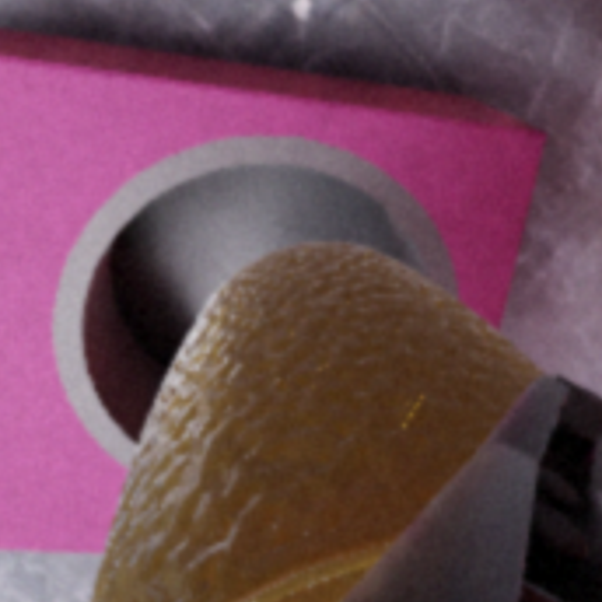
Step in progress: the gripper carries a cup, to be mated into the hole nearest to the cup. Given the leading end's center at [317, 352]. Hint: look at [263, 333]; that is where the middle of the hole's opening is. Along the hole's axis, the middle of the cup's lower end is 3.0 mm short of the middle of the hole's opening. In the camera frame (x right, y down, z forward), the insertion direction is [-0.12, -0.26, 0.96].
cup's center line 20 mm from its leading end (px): [333, 417]
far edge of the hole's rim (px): [292, 479]
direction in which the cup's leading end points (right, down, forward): [-0.14, -0.35, 0.93]
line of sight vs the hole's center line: 27°
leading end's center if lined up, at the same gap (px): [264, 341]
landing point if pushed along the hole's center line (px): [315, 344]
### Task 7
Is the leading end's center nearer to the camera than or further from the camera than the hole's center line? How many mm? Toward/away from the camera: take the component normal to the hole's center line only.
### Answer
further, 4.7 mm
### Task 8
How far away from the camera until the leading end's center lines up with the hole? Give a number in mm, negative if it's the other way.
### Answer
-4.7
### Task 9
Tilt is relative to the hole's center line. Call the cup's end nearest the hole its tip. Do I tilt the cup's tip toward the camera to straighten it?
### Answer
No.
